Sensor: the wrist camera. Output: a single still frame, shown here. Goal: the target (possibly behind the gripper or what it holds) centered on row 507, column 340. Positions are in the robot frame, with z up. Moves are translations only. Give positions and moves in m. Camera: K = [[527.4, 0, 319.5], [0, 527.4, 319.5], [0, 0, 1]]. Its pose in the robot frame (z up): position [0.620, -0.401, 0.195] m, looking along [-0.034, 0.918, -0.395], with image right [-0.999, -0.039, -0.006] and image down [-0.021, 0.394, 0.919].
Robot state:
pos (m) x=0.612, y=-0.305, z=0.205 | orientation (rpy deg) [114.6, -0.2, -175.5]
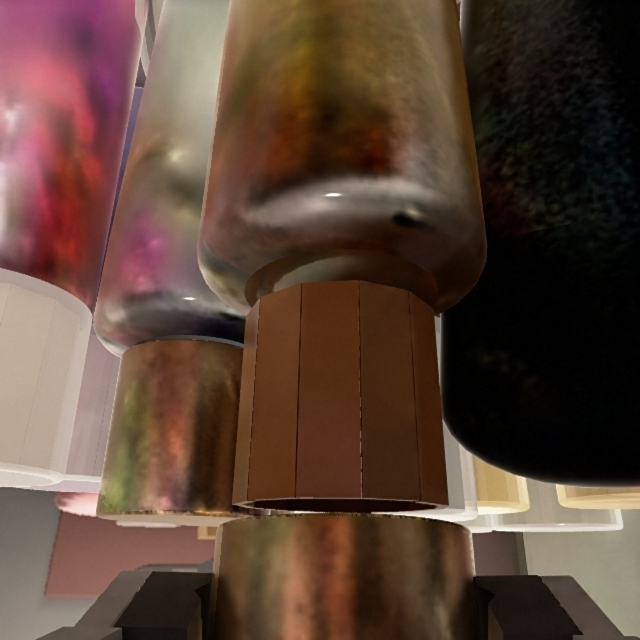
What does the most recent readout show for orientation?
[114.6, -0.2, -175.5]
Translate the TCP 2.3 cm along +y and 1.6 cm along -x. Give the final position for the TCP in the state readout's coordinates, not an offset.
x=0.596, y=-0.282, z=0.205
